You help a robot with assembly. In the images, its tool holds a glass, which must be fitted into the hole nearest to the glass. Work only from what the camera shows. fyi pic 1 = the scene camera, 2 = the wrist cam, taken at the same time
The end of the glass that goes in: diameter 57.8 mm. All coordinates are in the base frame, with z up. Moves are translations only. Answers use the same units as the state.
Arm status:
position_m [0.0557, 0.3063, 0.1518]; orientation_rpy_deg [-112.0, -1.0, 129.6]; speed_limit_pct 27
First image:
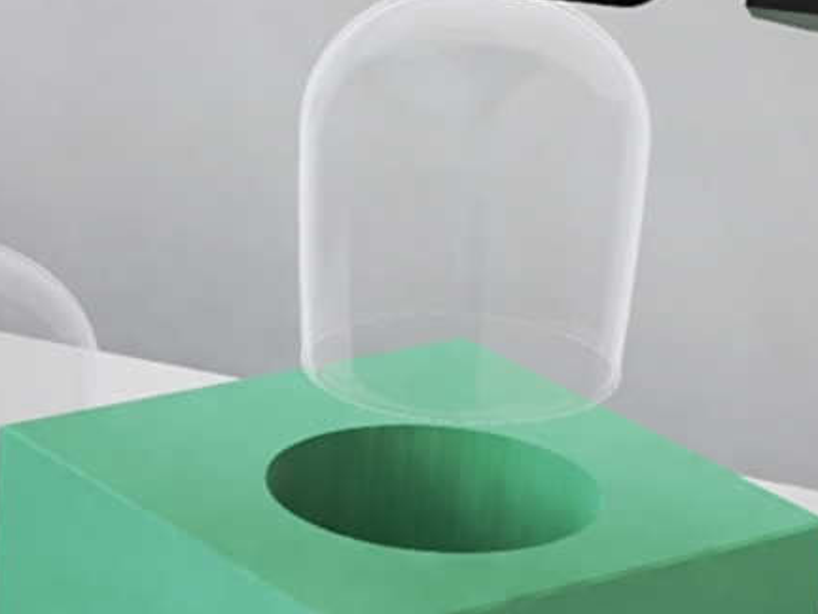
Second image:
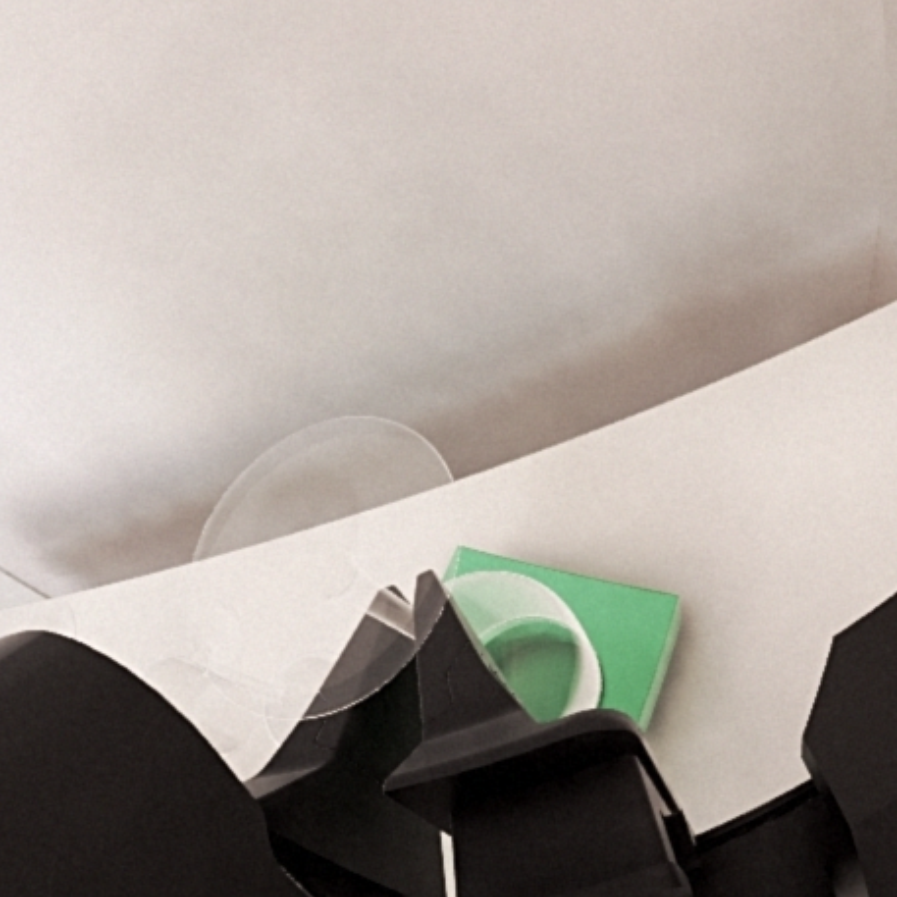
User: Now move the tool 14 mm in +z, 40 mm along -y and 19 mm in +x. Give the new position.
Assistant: [0.0747, 0.2663, 0.1658]
